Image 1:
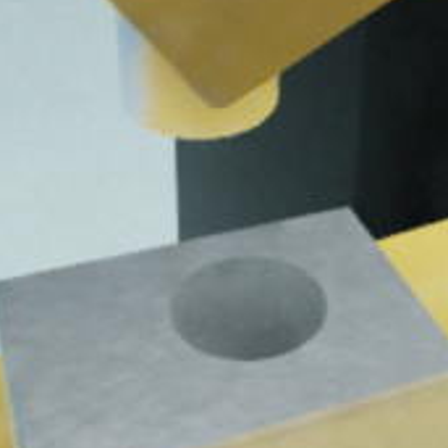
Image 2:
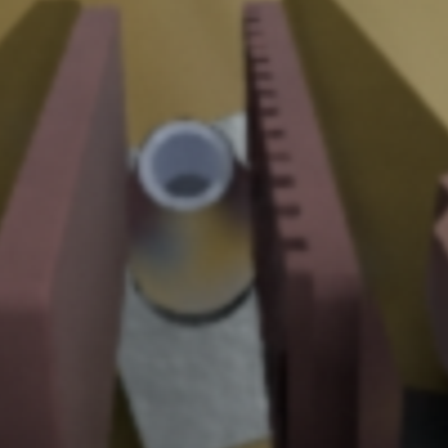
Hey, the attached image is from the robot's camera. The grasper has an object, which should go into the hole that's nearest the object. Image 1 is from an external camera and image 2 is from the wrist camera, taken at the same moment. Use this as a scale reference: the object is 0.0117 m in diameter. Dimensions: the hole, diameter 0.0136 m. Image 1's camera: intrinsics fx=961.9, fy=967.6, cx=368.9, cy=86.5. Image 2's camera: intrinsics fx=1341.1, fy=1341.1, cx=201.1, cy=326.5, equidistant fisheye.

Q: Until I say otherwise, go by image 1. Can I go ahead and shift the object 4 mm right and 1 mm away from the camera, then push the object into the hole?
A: Yes. It's already straight, so go ahead.
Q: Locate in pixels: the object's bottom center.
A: (200, 100)
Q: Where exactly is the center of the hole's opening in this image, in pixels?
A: (249, 305)
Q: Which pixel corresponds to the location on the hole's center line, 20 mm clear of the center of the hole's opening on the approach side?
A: (251, 101)
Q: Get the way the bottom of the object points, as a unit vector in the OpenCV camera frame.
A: [-0.07, 0.88, 0.47]
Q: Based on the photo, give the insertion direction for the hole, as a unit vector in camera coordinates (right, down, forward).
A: [-0.06, 0.89, 0.45]
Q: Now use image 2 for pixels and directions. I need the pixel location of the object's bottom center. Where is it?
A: (193, 250)
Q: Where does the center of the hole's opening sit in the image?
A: (194, 262)
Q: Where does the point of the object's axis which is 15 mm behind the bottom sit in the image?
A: (189, 203)
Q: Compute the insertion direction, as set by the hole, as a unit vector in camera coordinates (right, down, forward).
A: [0.03, 0.19, 0.98]
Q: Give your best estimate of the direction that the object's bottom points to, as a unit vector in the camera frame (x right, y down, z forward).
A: [0.02, 0.19, 0.98]
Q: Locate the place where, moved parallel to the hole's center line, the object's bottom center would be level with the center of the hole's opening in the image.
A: (201, 298)
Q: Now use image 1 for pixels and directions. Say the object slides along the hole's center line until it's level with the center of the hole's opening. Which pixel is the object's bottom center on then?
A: (204, 312)
